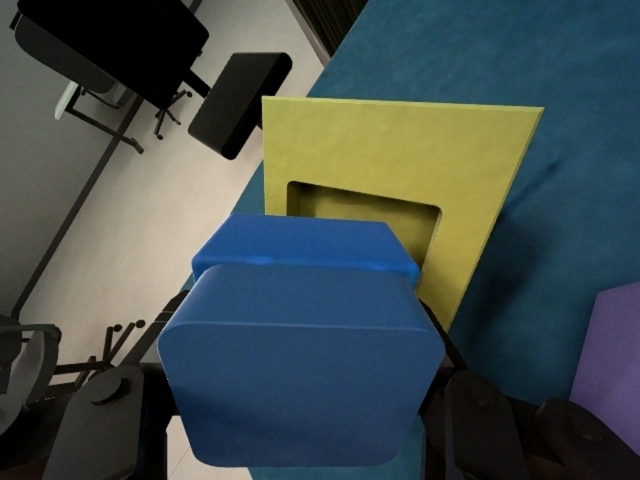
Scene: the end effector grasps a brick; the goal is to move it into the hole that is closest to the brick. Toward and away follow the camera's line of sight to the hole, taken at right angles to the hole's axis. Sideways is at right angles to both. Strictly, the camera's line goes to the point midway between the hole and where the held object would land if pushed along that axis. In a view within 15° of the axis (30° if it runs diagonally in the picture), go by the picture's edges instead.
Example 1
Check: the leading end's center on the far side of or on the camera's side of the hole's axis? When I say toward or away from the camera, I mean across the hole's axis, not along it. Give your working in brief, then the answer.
Leading end at [306, 283], hole at [346, 261]
Gap along the axis ≈ 14.9 mm
Pushed straight in, it lands at [319, 267]
Its miss has a component of 21.7 px away from the camera
Scale that way ≈ 1.68 px/mm
Offset = 21.7 / 1.68 = 12.9 mm
Answer: Far side
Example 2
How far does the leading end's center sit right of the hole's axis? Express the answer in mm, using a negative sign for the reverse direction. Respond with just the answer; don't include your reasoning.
-8.4
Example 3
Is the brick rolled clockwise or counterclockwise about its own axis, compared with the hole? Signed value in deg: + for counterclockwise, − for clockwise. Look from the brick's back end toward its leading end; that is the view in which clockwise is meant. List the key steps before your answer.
Across its leading end, its midline runs from [233, 280] to [375, 286]
Matched to the hole, that would run from [233, 280] to [375, 285]
So it's rolled about 0°
Answer: 0
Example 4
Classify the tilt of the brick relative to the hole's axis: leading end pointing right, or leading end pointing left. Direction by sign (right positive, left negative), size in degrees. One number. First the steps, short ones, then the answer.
Leading end at [306, 283]
50 mm back along its center line: [302, 402]
If it were straight, that would be at [222, 380]
The difference has a component of 76.5 px right
At about 3.85 px/mm, that's 76.5 / 3.85 = 19.9 mm
Its back end leans asin(19.9 / 50) = 23° that way, so its leading end points left
Answer: -23
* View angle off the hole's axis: 33°
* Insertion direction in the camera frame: [0.40, -0.37, 0.83]
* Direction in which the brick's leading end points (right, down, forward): [-0.03, -0.45, 0.89]
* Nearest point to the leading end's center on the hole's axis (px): [335, 277]
